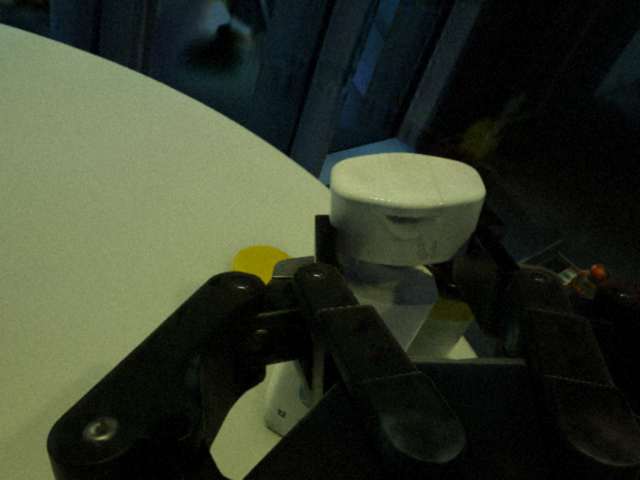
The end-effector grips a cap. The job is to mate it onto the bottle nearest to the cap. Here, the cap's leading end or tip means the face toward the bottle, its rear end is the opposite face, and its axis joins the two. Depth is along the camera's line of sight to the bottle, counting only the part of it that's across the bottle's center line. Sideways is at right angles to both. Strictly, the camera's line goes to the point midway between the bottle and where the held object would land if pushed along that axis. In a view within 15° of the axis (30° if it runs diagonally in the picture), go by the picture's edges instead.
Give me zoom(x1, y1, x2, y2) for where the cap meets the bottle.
zoom(290, 140, 480, 330)
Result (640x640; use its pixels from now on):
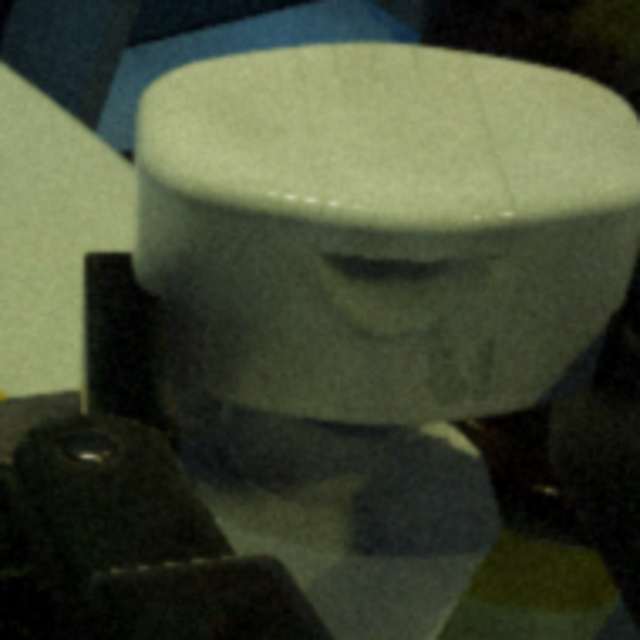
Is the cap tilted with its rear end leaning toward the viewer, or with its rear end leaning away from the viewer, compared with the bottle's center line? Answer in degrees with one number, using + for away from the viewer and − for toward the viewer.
-7
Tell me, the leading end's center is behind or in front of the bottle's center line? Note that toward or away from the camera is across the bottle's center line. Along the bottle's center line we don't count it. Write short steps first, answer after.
Leading end at x=363, y=323, bottle at x=332, y=374
Gap along the axis ≈ 9.3 mm
Pushed straight on, it lands at x=330, y=392
Its miss has a component of 17.2 px toward the viewer
Scale that way ≈ 5.52 px/mm
Offset = 17.2 / 5.52 = 3.1 mm
Answer: in front
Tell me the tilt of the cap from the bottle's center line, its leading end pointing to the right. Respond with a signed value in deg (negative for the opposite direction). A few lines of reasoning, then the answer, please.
Leading end at x=363, y=323
20 mm back along its center line: x=391, y=152
If it were straight, that would be at x=444, y=156
The difference has a component of 49.2 px to the left
At about 11.04 px/mm, that's 49.2 / 11.04 = 4.5 mm
Its rear end leans asin(4.5 / 20) = 13° that way, so its leading end points to the right
Answer: 13
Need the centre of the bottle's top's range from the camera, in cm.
17.7 cm
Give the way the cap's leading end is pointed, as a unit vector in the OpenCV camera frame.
[-0.03, 0.77, 0.64]
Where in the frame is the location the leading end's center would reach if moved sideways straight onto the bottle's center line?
x=366, y=305
